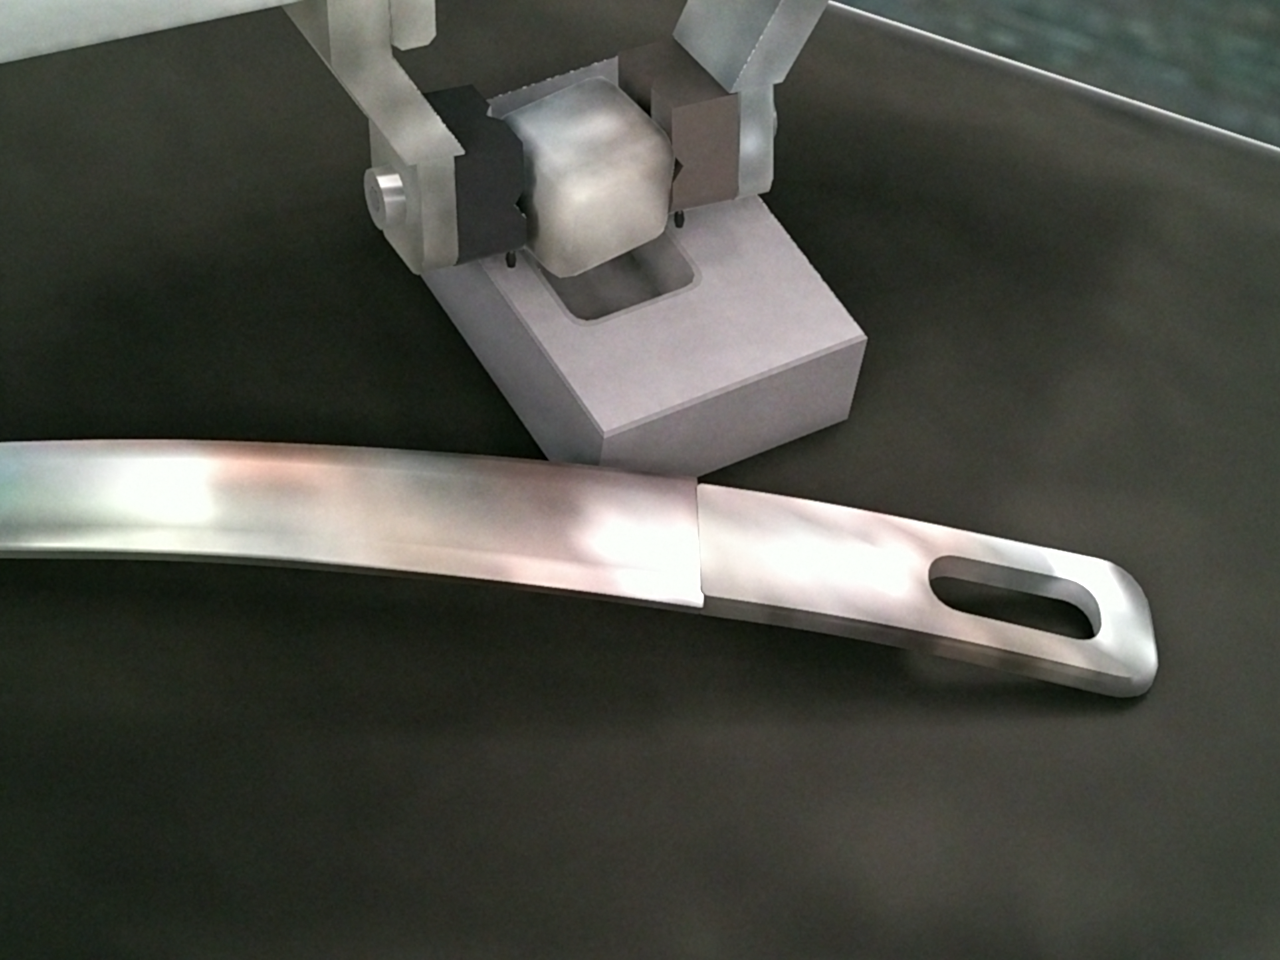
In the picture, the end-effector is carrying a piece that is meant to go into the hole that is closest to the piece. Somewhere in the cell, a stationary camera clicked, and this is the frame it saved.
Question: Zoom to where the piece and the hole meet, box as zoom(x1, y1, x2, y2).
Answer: zoom(340, 40, 750, 450)
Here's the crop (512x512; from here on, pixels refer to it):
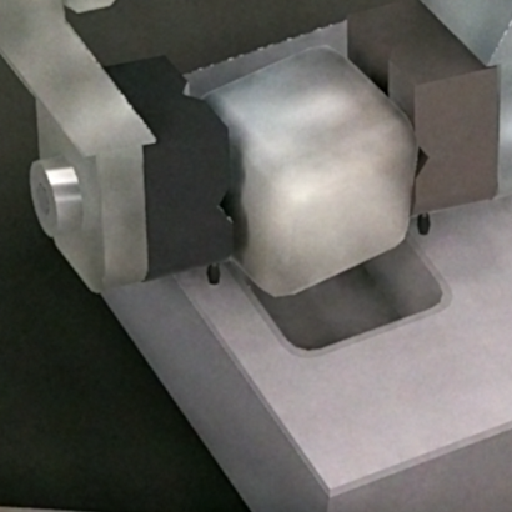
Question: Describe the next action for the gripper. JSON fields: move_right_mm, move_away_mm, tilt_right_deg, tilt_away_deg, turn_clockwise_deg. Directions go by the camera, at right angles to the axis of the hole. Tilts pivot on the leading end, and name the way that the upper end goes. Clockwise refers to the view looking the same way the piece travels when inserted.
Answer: {"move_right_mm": 4.4, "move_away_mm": -0.2, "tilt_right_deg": 2, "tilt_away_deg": -3, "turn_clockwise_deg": 6}
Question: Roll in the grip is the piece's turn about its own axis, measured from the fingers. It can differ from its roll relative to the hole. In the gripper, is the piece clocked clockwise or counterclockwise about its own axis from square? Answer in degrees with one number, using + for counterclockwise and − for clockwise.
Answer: 14
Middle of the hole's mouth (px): [331, 267]
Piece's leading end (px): [294, 233]
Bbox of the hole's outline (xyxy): [211, 181, 452, 357]
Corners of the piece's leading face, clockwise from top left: [180, 217], [314, 156], [408, 249], [273, 312]
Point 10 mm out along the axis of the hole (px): [341, 204]
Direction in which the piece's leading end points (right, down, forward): [-0.09, 0.67, 0.74]
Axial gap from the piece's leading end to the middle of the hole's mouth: 4.3 mm
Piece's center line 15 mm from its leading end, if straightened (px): [309, 135]
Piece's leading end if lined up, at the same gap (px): [335, 241]
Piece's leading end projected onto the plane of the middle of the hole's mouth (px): [290, 260]
